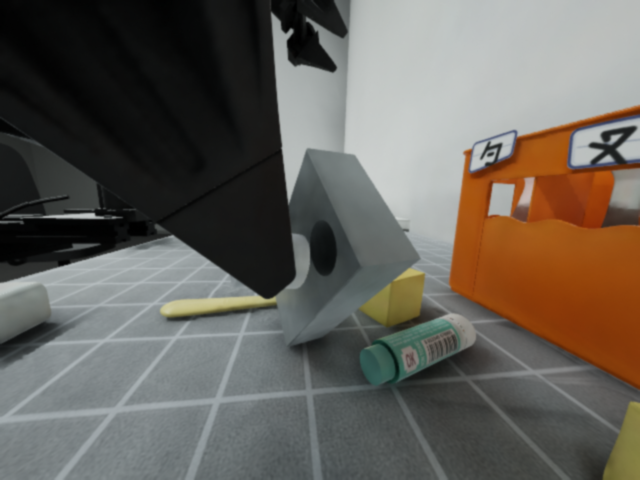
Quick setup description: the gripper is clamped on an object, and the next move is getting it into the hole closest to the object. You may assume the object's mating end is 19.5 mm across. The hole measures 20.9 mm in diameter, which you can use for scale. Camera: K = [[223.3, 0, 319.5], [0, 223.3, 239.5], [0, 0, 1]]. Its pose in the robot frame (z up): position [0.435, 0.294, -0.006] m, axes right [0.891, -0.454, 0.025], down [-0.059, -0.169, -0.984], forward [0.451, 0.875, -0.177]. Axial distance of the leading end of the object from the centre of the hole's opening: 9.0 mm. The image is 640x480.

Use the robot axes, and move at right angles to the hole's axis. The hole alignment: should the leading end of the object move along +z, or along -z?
+z

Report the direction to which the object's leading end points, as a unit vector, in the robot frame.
[0.98, 0.01, -0.19]

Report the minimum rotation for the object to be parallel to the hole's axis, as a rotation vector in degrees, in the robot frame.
[0, -11, -1]

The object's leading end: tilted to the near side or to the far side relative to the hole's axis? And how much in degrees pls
Far side, 3°

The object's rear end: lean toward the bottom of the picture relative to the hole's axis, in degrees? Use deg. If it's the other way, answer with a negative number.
-10

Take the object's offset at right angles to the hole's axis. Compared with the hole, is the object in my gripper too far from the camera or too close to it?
It's too far from the camera.

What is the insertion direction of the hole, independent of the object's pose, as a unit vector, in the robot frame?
[1.00, 0.00, 0.00]

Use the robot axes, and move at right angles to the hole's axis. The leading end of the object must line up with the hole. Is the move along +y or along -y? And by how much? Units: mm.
-y, 1 mm
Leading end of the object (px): (297, 261)
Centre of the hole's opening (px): (321, 248)
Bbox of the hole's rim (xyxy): [310, 220, 336, 276]
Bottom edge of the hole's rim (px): (324, 276)
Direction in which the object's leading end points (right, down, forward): [0.87, 0.13, 0.48]
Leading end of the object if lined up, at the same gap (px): (299, 250)
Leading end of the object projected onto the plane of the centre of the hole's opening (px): (320, 258)
